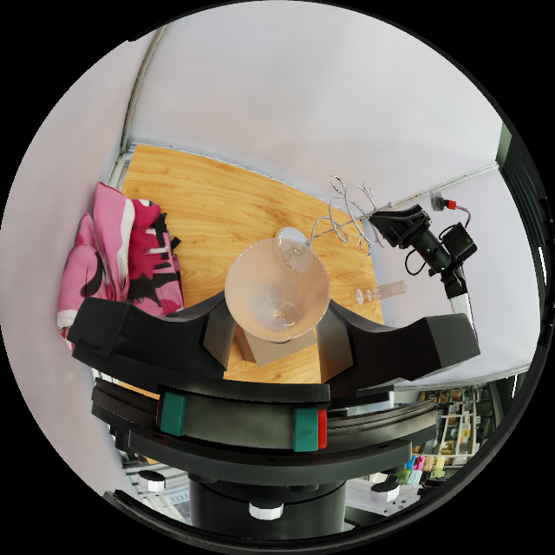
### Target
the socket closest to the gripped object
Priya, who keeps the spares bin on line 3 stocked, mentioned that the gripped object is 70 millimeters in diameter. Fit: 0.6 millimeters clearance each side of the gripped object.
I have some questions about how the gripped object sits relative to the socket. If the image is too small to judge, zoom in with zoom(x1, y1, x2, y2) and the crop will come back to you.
zoom(240, 270, 340, 370)
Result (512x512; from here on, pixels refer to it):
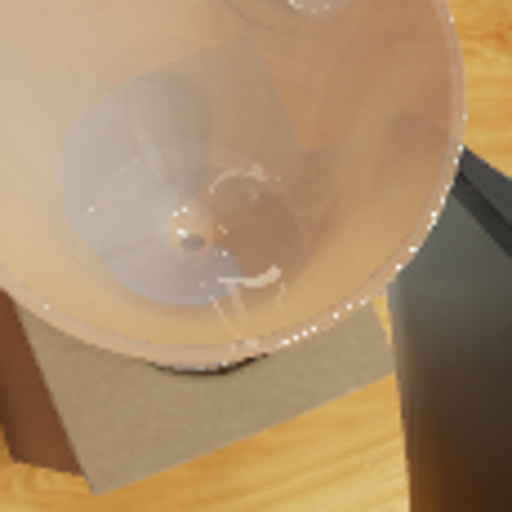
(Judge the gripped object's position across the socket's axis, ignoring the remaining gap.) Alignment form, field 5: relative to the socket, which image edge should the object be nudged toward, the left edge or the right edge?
Right edge
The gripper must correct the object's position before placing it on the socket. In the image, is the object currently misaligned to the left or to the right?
To the left
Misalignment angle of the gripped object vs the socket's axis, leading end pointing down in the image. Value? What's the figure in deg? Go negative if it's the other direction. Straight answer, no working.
0
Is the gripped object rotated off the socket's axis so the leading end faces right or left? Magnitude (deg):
0°
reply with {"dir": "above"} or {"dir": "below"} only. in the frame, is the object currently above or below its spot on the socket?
{"dir": "above"}
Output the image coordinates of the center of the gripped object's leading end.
(193, 255)
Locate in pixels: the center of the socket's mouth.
(199, 270)
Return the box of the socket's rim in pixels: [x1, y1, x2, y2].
[91, 165, 307, 377]
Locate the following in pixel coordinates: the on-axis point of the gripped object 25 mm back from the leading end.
(193, 248)
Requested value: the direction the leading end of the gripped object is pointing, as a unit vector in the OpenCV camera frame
[0.00, 0.30, 0.96]
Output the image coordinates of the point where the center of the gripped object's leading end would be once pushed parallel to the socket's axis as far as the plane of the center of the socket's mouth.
(192, 261)
